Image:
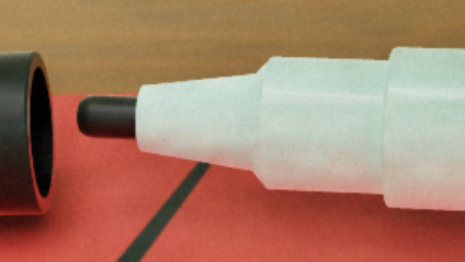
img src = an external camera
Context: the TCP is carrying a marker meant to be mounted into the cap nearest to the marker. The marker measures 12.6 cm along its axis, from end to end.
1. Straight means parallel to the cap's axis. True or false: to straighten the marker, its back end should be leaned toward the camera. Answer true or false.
false
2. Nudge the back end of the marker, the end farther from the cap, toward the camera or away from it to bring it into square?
Away from it
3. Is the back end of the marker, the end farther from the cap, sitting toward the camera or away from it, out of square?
Toward the camera
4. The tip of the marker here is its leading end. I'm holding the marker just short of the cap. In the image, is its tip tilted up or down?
Up
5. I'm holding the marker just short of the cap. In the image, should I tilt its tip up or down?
Down
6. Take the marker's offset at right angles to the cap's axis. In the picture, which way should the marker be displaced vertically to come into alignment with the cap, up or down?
Down
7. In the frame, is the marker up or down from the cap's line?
It's up from the line in the frame.
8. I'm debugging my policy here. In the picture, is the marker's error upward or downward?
Upward
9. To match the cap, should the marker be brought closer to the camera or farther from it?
Farther
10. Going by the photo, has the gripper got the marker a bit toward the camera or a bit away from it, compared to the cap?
A bit toward the camera, 1.3 mm.
